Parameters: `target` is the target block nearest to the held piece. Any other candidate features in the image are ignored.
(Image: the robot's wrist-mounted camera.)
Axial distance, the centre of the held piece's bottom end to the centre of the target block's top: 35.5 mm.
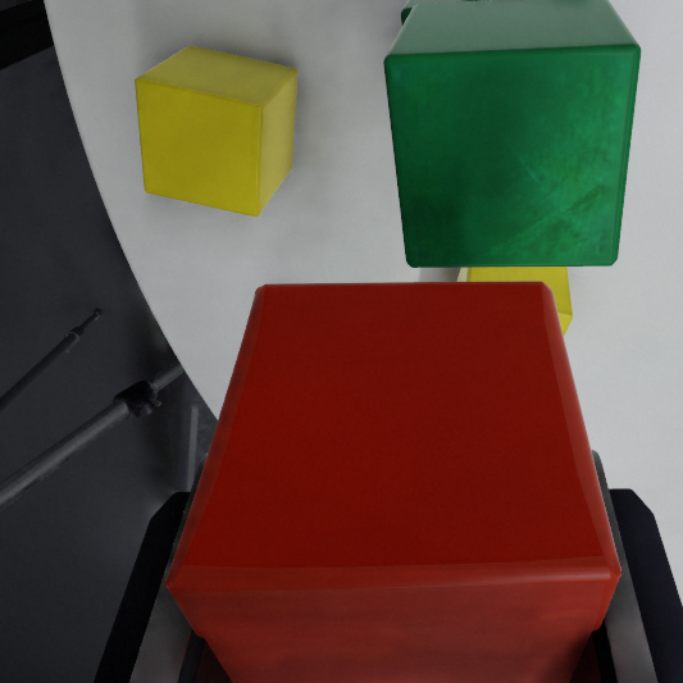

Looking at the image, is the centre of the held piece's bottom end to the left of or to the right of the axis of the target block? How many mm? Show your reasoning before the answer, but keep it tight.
Leading end at (407, 376), target block at (509, 171)
Gap along the axis ≈ 35.5 mm
Pushed straight on, it lands at (426, 272)
Its miss has a component of 72.2 px left
Scale that way ≈ 4.46 px/mm
Offset = 72.2 / 4.46 = 16.2 mm
Answer: Left, 16.2 mm
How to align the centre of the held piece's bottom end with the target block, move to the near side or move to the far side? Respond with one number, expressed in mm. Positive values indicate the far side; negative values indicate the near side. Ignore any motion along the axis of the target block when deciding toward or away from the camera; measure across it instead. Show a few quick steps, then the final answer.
Leading end at (407, 376), target block at (509, 171)
Gap along the axis ≈ 35.5 mm
Pushed straight on, it lands at (426, 272)
Its miss has a component of 108.2 px to the far side
Scale that way ≈ 3.89 px/mm
Offset = 108.2 / 3.89 = 27.8 mm
Answer: -27.8
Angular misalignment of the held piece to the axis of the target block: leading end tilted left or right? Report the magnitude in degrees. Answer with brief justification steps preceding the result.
Leading end at (407, 376)
50 mm back along its center line: (402, 665)
If it were straight, that would be at (359, 646)
The difference has a component of 42.8 px right
At about 7.7 px/mm, that's 42.8 / 7.7 = 5.6 mm
Its back end leans asin(5.6 / 50) = 6° that way, so its leading end points left
Answer: Left, 6°
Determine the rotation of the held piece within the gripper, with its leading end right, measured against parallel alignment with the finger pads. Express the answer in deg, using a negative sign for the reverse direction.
0
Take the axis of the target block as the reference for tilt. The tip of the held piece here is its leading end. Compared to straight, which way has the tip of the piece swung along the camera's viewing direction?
Toward the camera
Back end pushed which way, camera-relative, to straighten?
Toward the camera.
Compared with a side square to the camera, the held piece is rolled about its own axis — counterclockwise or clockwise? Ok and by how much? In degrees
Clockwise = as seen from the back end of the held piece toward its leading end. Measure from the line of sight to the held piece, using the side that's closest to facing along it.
Counterclockwise, 2°
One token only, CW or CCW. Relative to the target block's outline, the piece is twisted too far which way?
CW
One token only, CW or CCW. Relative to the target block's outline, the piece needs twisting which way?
CCW
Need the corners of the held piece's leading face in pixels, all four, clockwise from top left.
(253, 279), (553, 275), (525, 450), (296, 452)
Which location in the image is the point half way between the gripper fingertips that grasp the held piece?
(406, 464)
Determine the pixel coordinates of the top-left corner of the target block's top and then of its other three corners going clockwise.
(381, 56), (643, 43), (617, 269), (405, 270)
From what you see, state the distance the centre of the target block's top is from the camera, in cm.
13.6 cm
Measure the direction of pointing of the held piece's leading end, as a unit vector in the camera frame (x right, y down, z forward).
[-0.01, -0.65, 0.76]
